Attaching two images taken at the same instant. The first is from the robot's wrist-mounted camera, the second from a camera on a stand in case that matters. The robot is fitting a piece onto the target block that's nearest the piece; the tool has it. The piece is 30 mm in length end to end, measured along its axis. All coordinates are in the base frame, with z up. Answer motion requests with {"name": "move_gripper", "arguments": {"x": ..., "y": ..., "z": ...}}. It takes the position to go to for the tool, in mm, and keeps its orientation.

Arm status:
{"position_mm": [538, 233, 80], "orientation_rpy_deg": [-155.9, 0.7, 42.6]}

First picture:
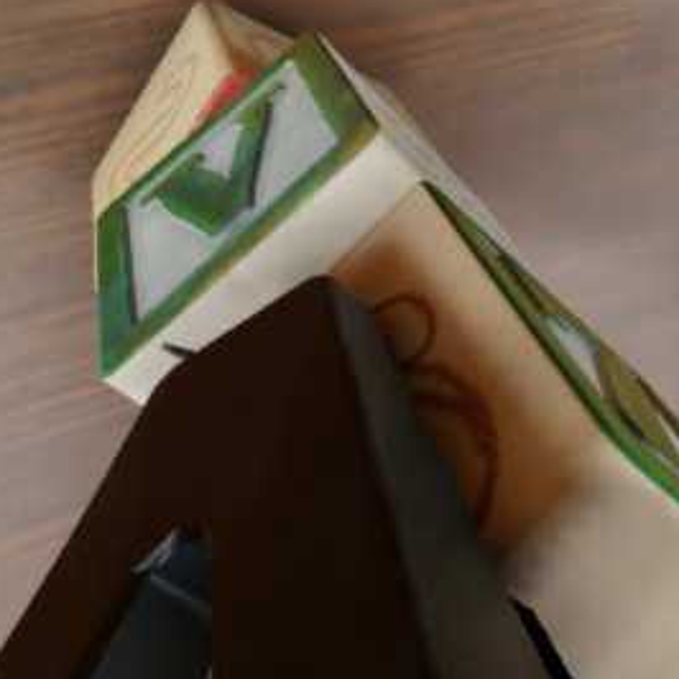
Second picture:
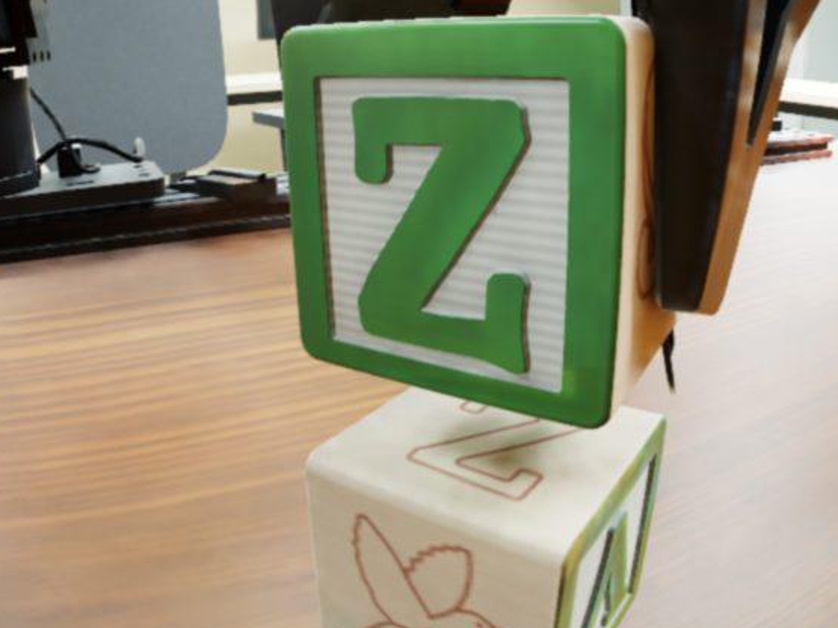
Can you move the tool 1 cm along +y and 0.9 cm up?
{"name": "move_gripper", "arguments": {"x": 538, "y": 243, "z": 89}}
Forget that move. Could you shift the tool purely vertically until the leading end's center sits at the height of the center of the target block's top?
{"name": "move_gripper", "arguments": {"x": 538, "y": 233, "z": 67}}
